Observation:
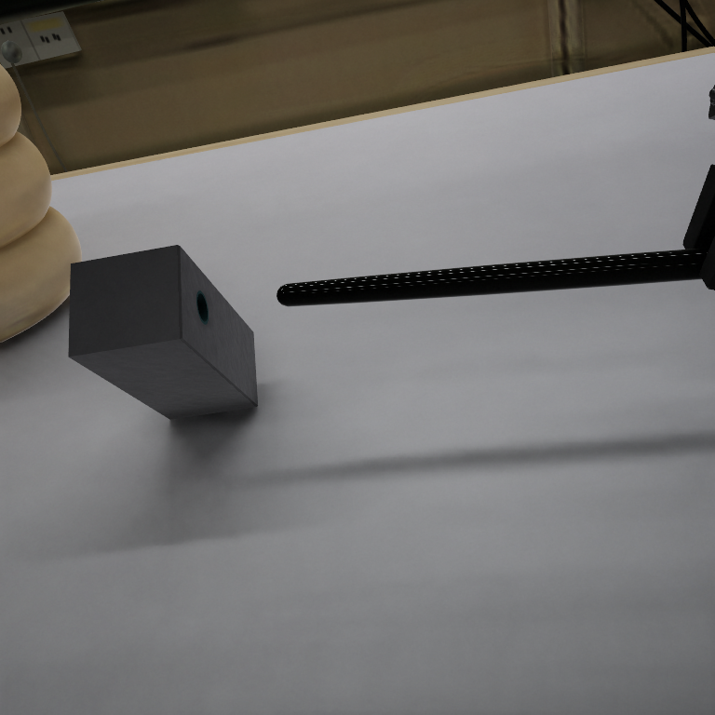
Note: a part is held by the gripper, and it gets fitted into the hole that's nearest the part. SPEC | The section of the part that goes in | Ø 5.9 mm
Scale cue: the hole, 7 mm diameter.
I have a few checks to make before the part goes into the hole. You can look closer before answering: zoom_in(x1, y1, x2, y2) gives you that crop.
zoom_in(150, 170, 390, 410)
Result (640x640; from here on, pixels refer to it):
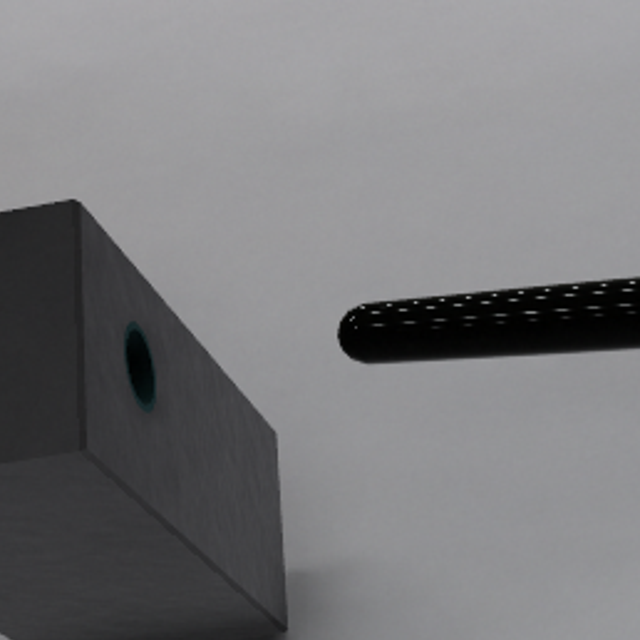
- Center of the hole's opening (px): (140, 367)
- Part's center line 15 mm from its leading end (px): (499, 323)
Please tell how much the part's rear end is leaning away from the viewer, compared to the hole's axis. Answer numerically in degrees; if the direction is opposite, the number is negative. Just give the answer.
-5
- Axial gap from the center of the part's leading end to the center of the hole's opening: 0.019 m
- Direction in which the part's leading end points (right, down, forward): [-0.98, 0.06, 0.21]
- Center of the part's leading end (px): (339, 336)
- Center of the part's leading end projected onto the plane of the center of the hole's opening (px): (142, 369)
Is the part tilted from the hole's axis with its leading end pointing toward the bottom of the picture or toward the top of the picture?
Up
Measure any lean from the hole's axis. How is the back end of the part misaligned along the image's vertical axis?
Tilted down
